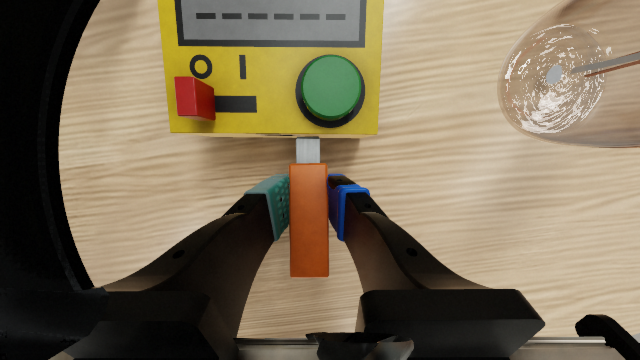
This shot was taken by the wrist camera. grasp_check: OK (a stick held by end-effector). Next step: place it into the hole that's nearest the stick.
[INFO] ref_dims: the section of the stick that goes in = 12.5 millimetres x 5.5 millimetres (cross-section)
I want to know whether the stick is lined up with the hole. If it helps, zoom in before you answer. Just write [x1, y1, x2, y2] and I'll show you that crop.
[240, 70, 420, 250]
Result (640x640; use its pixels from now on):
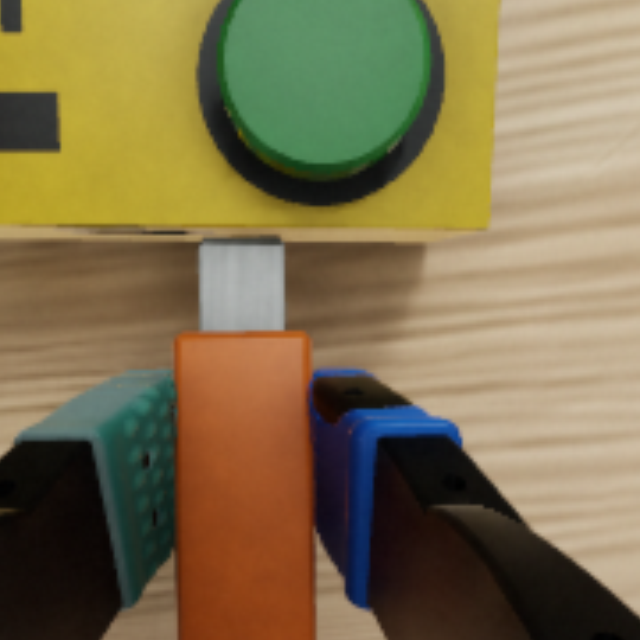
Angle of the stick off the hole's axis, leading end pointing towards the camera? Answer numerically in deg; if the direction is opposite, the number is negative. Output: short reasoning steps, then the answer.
Leading end at (242, 238)
50 mm back along its center line: (246, 578)
If it were straight, that would be at (242, 561)
The difference has a component of 22.0 px nearer to the camera
At about 2.57 px/mm, that's 22.0 / 2.57 = 8.6 mm
Its tail end leans asin(8.6 / 50) = 10° that way, so its leading end points further from the camera
Answer: -10
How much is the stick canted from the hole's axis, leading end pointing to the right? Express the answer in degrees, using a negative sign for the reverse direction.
0
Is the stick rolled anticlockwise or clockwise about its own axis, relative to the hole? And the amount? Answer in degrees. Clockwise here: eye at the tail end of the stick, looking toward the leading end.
anticlockwise, 1°
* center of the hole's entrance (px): (138, 231)
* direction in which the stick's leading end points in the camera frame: [-0.01, -1.00, 0.02]
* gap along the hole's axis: 1.4 mm
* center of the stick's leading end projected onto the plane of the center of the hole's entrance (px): (242, 229)
